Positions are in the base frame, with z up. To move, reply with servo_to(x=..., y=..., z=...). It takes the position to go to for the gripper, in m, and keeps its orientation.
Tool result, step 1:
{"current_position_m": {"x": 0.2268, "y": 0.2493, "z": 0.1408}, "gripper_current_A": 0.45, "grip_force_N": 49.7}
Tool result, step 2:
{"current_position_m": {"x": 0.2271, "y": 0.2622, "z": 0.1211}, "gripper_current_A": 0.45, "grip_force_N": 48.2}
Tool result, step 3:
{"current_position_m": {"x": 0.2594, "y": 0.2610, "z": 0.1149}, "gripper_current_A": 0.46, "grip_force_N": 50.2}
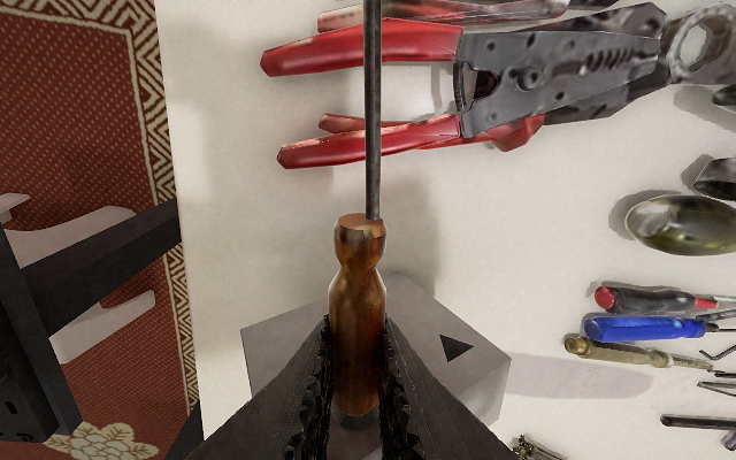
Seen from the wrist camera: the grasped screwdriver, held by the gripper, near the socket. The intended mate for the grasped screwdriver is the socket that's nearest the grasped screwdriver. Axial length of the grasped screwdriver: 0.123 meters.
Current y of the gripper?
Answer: 0.2610

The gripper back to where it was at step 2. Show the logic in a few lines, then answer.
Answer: Now at {"x": 0.2594, "y": 0.2610, "z": 0.1149}
Move by {"x": -0.0323, "y": 0.0012, "z": 0.0062}
x: 0.2594 - 0.0323 = 0.2271
y: 0.2610 + 0.0012 = 0.2622
z: 0.1149 + 0.0062 = 0.1211
Final answer: servo_to(x=0.2271, y=0.2622, z=0.1211)
